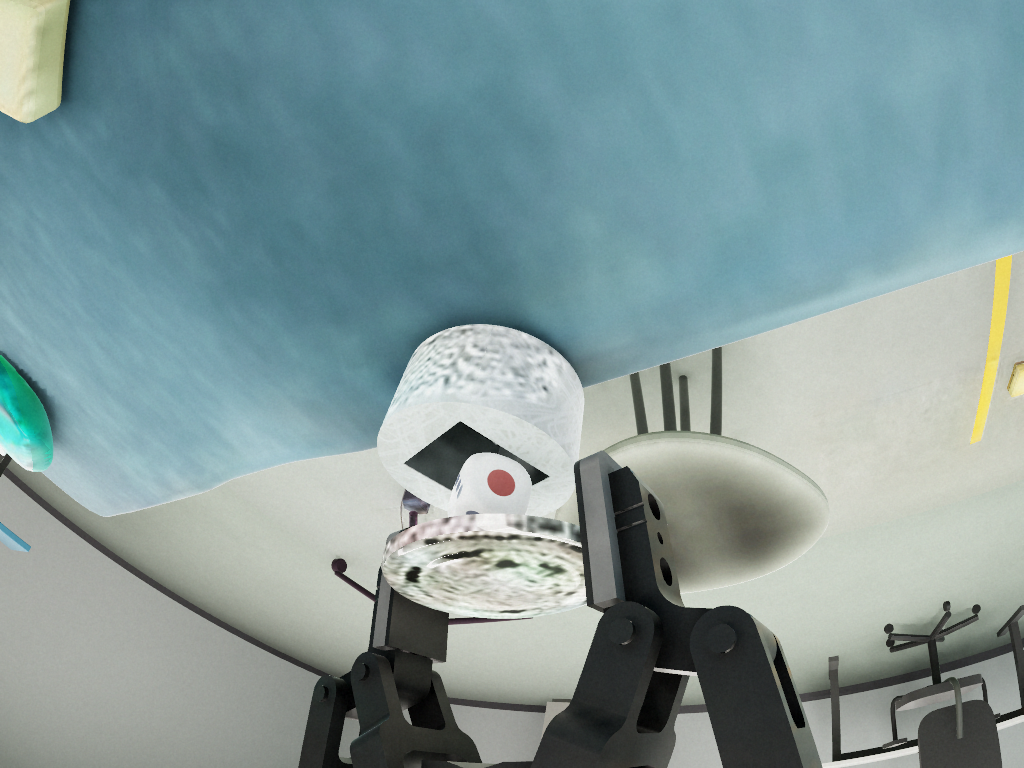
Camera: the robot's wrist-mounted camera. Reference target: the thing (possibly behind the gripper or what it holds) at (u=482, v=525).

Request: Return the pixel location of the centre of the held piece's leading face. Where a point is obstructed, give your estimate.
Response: (500,570)
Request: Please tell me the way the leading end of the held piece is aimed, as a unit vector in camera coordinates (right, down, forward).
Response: [0.00, -0.72, 0.69]
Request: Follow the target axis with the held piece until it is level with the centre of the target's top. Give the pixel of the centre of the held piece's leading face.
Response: (506,539)
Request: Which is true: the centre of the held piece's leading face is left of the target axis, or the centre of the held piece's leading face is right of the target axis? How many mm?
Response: right, 7 mm
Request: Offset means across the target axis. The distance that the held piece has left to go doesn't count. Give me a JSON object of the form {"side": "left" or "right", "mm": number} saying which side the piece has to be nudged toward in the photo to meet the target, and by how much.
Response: {"side": "left", "mm": 7}
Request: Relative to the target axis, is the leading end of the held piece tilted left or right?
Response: left
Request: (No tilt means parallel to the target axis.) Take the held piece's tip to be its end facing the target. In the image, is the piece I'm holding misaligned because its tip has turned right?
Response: No
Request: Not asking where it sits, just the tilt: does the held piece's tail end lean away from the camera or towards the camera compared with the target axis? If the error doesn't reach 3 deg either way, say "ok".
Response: ok
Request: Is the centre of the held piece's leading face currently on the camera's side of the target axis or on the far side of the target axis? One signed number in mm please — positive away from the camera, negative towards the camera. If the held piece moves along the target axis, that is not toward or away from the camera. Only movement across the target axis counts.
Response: 5
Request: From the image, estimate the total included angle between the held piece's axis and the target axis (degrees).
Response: 9.4 deg
